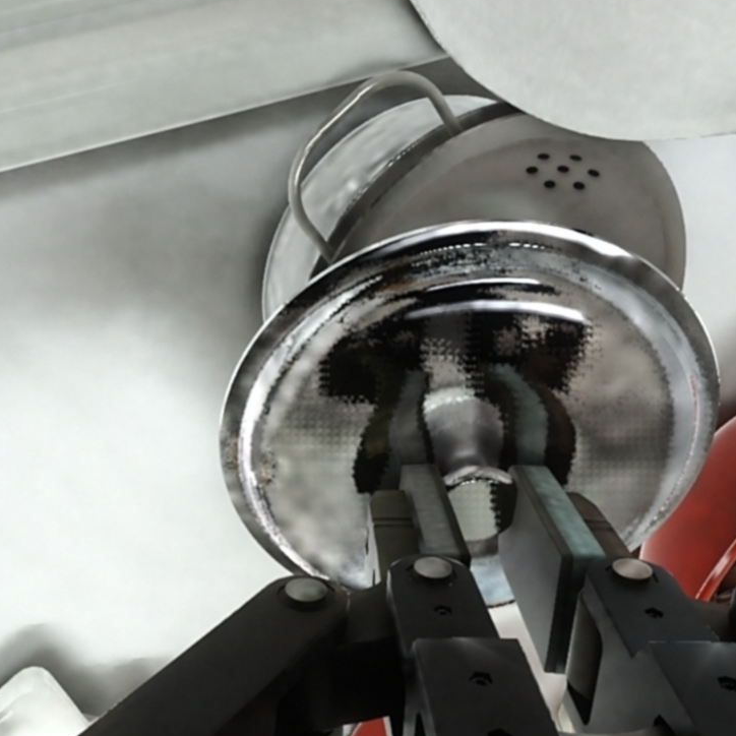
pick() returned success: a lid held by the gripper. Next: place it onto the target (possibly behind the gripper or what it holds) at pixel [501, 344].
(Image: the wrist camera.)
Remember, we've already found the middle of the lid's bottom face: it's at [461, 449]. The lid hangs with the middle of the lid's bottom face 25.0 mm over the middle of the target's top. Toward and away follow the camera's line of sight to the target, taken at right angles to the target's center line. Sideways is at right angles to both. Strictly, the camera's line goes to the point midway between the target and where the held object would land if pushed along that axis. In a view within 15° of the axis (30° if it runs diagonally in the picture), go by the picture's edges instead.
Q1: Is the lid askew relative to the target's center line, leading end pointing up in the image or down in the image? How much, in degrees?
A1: up, 18 deg

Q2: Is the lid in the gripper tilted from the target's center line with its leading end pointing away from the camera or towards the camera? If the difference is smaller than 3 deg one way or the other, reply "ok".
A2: away

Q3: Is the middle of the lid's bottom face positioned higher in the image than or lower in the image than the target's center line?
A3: lower

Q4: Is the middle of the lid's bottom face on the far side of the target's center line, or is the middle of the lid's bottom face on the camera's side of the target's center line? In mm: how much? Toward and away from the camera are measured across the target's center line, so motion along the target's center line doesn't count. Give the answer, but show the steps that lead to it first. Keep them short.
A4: Leading end at [461, 449], target at [501, 344]
Gap along the axis ≈ 25.0 mm
Pushed straight on, it lands at [402, 391]
Its miss has a component of 43.7 px towards the camera
Scale that way ≈ 3.28 px/mm
Offset = 43.7 / 3.28 = 13.3 mm
Answer: camera's side, 13.3 mm
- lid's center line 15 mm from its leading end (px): [473, 499]
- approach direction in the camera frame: [-0.36, -0.53, 0.77]
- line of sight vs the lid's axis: 39 deg
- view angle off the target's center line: 44 deg
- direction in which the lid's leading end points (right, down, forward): [0.02, -0.63, 0.78]
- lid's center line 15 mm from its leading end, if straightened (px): [503, 490]
